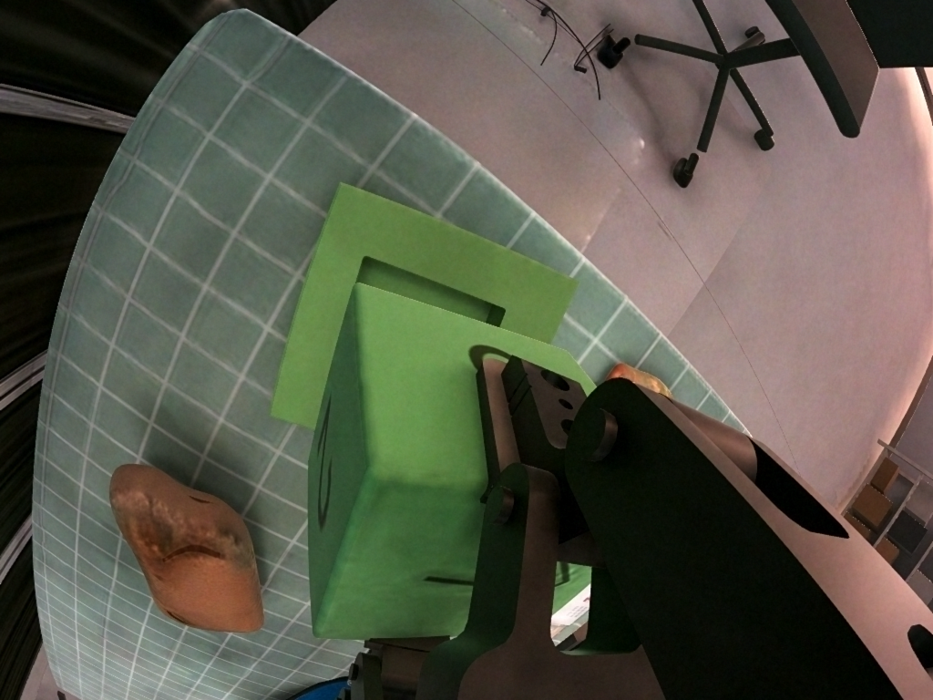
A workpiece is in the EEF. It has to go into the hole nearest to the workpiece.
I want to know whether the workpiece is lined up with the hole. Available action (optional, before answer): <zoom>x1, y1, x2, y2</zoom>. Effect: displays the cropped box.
<zoom>170, 80, 690, 600</zoom>
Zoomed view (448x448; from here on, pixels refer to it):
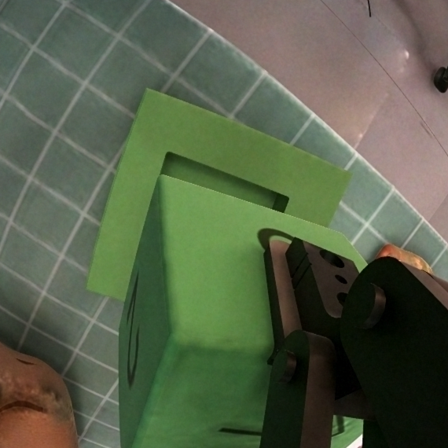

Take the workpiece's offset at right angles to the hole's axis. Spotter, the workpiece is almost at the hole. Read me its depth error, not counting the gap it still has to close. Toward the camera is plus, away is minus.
+9.6 mm

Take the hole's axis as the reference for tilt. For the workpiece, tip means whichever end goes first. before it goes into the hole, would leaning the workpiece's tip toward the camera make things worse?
yes

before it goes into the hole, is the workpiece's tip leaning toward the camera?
yes

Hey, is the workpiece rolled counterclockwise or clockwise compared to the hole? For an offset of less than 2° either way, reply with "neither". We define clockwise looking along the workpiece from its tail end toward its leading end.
neither

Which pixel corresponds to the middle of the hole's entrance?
(210, 232)

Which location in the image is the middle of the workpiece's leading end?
(226, 282)

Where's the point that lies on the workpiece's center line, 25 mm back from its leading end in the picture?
(242, 331)

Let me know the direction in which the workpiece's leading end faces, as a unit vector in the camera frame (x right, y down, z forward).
[-0.26, -0.53, 0.81]

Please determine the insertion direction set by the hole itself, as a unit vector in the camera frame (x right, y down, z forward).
[-0.21, -0.34, 0.92]

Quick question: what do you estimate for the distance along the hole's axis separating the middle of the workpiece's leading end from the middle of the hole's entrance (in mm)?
80.6

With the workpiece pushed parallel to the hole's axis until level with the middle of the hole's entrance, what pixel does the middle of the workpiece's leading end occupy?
(207, 217)

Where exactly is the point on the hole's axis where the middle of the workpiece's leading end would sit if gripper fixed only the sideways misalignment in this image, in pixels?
(230, 303)
